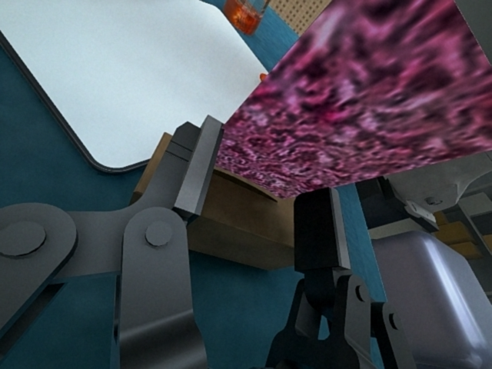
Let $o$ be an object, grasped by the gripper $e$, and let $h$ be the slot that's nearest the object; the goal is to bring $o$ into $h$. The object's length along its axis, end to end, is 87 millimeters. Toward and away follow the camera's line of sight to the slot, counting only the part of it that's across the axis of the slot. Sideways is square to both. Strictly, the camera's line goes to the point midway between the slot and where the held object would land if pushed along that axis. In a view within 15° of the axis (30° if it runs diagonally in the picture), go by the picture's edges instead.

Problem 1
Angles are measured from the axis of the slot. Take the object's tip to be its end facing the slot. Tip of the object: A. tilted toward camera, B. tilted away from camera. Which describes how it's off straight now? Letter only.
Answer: B

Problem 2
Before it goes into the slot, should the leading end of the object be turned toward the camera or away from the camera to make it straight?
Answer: toward

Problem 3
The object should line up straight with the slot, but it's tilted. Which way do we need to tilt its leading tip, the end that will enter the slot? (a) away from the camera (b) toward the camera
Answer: b

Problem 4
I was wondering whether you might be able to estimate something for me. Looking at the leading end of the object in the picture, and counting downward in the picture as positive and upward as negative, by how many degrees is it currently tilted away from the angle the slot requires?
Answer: -7.8°
